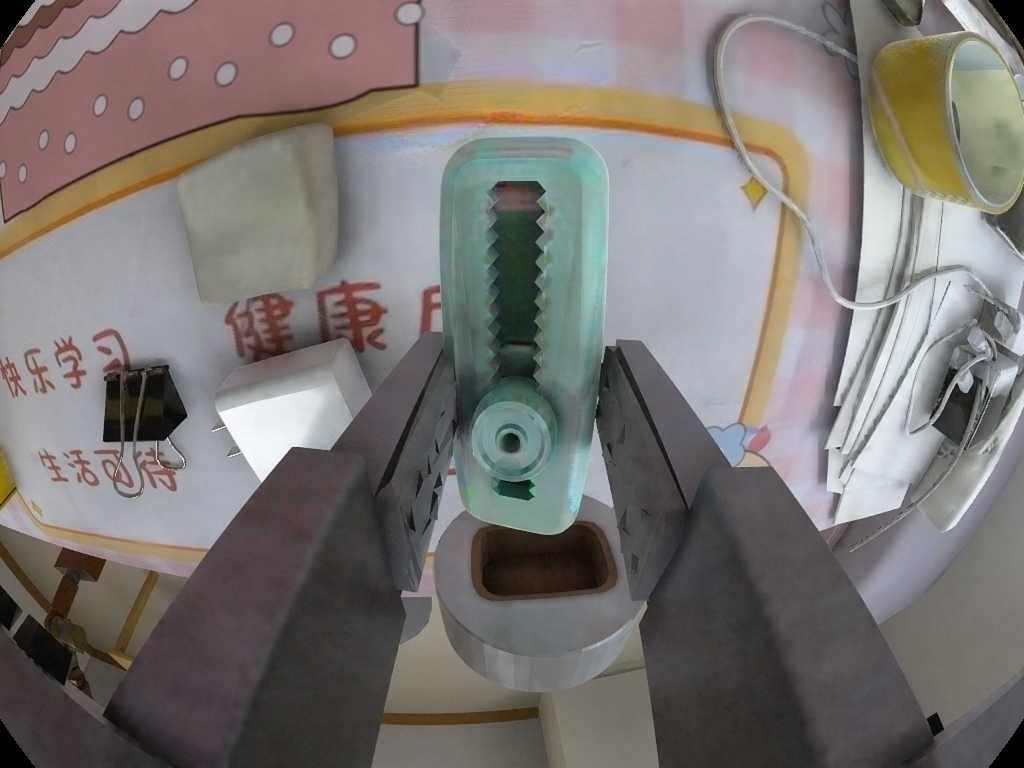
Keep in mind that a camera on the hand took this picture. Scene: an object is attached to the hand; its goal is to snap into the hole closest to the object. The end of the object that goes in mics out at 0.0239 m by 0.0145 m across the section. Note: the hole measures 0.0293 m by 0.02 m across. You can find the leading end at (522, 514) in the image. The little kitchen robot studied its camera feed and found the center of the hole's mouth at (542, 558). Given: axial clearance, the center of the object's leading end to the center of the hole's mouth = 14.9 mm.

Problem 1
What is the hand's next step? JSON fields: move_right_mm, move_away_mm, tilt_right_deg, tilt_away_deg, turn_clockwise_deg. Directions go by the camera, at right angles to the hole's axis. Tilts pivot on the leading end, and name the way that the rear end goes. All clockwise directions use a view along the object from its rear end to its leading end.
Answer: {"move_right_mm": 5.0, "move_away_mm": 0.4, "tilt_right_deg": 0, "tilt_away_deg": 1, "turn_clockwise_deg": -18}

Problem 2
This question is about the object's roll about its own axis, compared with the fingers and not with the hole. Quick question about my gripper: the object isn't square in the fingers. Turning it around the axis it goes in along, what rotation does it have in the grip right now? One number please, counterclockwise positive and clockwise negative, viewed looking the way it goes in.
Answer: -12°

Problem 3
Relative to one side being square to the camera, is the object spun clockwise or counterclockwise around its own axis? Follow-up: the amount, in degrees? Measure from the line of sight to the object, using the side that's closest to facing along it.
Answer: Clockwise, 13°
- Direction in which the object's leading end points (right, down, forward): [0.00, 0.88, 0.48]
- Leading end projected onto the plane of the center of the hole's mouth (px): (521, 558)
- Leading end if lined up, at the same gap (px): (546, 514)
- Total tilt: 1°
